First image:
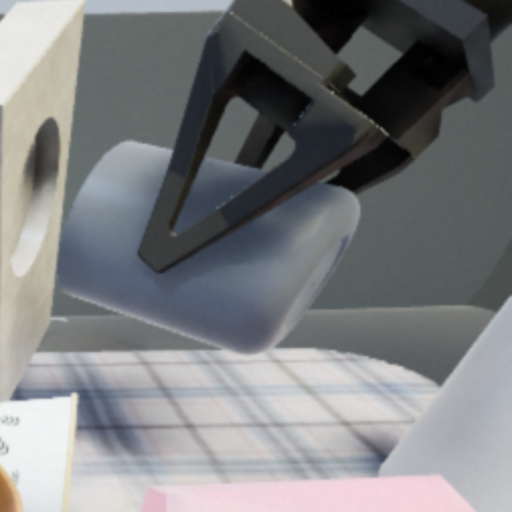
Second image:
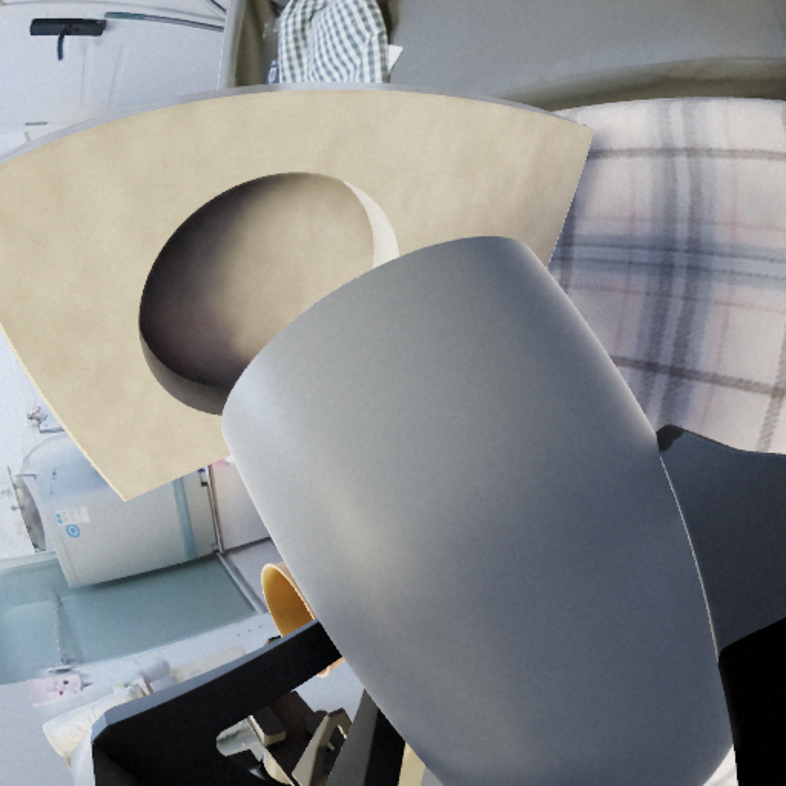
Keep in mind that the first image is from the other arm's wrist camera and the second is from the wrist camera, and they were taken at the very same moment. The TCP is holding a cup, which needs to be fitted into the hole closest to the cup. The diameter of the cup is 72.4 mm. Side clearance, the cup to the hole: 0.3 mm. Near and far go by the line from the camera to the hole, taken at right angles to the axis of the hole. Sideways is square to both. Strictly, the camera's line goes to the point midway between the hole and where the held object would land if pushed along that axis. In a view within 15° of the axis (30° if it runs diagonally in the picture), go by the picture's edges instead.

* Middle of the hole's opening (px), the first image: [35, 202]
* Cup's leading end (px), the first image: [99, 223]
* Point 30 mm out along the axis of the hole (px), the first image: [93, 207]
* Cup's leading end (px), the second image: [390, 365]
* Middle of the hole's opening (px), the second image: [282, 312]
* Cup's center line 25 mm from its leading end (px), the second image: [454, 471]
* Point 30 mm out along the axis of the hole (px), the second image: [337, 389]
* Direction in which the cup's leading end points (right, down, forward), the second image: [-0.49, -0.83, 0.26]
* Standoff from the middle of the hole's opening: 33.1 mm
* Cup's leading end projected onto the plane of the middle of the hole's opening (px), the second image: [319, 287]
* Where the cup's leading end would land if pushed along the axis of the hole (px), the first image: [37, 217]
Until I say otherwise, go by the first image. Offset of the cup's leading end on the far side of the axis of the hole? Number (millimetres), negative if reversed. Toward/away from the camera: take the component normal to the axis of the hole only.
9.4
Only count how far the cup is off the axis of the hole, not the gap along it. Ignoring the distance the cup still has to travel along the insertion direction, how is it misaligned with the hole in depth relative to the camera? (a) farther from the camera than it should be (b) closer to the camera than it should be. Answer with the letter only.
a
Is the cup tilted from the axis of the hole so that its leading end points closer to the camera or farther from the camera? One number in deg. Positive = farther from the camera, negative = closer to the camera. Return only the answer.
16
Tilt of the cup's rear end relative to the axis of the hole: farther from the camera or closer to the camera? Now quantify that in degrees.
16° closer
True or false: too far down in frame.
True
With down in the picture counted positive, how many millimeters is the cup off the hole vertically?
7.0 mm
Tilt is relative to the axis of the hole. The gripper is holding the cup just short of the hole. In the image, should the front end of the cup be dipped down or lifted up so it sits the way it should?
down
